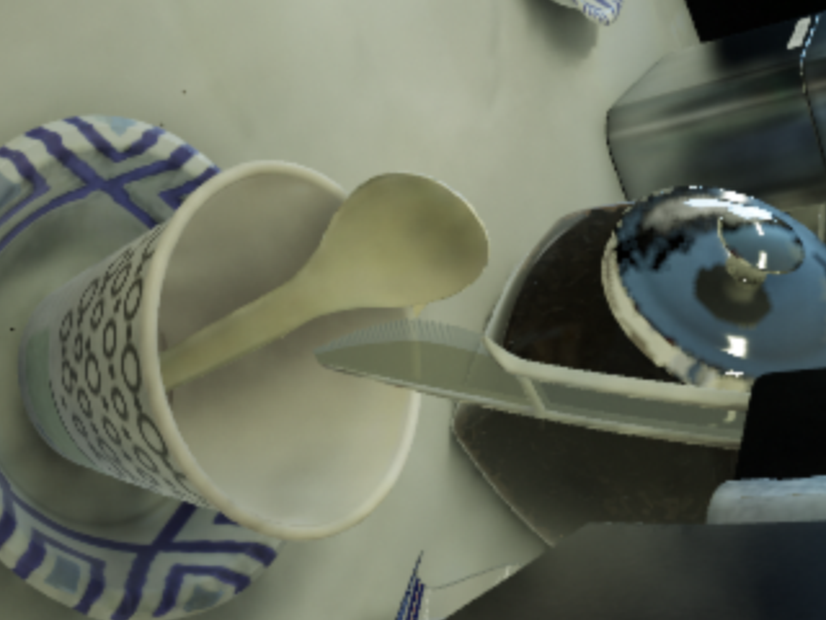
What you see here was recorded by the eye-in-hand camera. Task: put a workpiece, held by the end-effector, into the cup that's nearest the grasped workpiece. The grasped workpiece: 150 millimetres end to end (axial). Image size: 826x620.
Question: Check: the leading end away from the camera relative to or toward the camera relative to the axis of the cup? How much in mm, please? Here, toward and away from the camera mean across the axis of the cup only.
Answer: 0.2 mm away
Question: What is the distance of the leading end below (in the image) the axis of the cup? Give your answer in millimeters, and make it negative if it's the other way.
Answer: 1.9
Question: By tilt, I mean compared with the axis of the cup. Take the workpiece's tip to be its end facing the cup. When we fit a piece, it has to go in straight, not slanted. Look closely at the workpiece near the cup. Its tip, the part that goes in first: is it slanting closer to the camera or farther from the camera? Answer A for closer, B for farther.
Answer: B
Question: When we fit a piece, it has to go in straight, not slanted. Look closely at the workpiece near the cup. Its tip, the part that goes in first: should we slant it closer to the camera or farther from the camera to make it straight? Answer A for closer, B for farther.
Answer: A
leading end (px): [314, 356]
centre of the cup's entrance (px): [304, 349]
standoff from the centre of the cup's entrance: 3.2 mm
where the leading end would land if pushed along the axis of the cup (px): [306, 357]
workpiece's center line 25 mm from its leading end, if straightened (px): [390, 346]
